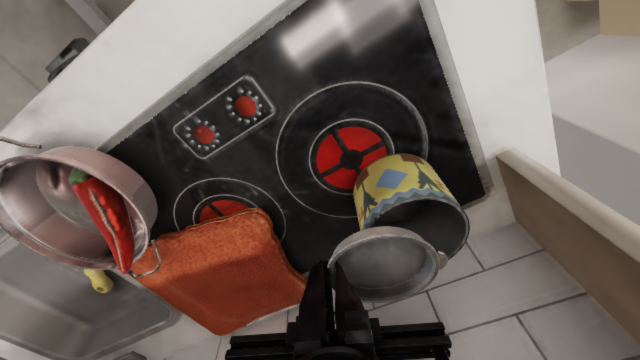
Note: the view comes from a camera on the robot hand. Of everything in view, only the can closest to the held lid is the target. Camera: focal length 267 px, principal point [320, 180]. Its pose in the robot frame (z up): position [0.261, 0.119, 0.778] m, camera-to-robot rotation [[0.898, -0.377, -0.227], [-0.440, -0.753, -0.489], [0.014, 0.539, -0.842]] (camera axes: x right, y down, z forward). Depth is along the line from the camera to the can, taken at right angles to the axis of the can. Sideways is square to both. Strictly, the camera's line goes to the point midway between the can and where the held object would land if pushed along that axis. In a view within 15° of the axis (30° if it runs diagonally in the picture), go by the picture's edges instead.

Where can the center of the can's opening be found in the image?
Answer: [415, 238]
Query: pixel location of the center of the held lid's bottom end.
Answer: [379, 259]
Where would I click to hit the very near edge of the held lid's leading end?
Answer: [366, 228]
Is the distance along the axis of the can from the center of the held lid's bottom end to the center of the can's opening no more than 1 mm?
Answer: No
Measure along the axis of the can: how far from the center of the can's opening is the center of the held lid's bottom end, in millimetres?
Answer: 6.0 mm
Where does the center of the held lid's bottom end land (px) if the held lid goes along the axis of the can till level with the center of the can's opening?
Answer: [377, 252]
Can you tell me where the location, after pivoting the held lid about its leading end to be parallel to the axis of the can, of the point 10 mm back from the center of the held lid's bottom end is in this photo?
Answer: [382, 273]
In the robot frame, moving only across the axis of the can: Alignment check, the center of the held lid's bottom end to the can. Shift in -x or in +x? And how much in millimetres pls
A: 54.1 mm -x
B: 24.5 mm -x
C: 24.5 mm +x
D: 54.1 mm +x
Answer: C
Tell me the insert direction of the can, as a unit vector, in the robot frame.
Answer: [0.00, 0.00, -1.00]
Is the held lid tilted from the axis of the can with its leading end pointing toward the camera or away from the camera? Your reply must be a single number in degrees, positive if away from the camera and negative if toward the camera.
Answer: -3
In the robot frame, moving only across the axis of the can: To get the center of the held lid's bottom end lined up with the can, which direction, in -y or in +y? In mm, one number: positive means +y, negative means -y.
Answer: +0.3
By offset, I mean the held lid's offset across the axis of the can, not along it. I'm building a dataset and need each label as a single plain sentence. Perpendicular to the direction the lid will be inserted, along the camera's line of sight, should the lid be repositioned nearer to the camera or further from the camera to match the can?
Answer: It should be repositioned nearer to the camera.
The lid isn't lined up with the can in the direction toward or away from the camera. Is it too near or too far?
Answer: Too far
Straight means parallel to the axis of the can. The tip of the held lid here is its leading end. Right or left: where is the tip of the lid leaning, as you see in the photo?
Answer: right
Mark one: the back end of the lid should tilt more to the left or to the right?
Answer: right
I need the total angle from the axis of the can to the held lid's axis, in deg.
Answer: 4
